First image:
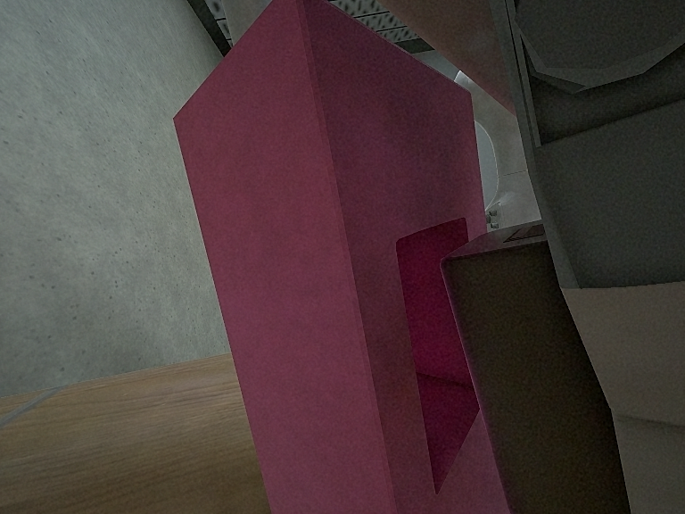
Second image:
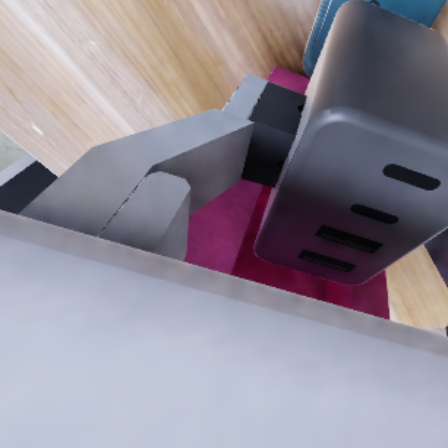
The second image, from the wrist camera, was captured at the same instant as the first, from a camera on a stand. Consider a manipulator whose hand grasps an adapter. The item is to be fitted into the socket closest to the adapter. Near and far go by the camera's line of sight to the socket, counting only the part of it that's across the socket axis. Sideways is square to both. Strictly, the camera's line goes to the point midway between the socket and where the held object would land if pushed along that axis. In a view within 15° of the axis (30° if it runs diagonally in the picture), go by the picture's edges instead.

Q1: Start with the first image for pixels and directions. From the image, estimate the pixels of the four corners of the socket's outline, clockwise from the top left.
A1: (394, 239), (465, 215), (488, 392), (436, 497)

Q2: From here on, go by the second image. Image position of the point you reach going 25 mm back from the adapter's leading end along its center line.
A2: (349, 154)

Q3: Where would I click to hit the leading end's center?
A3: (316, 203)

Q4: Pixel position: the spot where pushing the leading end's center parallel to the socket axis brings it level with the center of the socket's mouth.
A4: (308, 216)

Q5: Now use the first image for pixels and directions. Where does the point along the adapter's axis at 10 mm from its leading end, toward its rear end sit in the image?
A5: (552, 355)

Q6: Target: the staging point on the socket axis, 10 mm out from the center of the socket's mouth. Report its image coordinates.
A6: (507, 342)

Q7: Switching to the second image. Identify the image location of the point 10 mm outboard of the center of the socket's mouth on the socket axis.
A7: (316, 202)

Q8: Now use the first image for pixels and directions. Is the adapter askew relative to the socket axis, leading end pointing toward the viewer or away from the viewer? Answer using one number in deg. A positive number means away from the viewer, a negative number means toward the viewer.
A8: 3

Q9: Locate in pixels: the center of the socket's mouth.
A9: (453, 335)

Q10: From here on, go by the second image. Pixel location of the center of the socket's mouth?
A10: (305, 220)

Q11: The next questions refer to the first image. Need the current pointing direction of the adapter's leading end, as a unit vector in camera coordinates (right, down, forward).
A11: [-0.71, 0.18, 0.67]

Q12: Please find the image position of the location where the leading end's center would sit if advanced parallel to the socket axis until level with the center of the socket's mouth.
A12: (452, 346)

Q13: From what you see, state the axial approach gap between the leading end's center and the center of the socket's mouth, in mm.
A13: 6.9 mm

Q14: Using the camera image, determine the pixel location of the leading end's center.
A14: (489, 352)

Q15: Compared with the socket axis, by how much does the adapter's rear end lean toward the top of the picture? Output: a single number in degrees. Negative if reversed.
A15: 7

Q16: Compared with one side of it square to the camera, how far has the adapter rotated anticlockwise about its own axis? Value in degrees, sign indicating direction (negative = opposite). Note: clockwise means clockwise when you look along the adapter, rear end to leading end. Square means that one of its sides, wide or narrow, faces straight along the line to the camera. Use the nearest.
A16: 27

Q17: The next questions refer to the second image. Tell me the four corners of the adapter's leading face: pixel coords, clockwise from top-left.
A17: (291, 141), (358, 164), (351, 288), (255, 260)
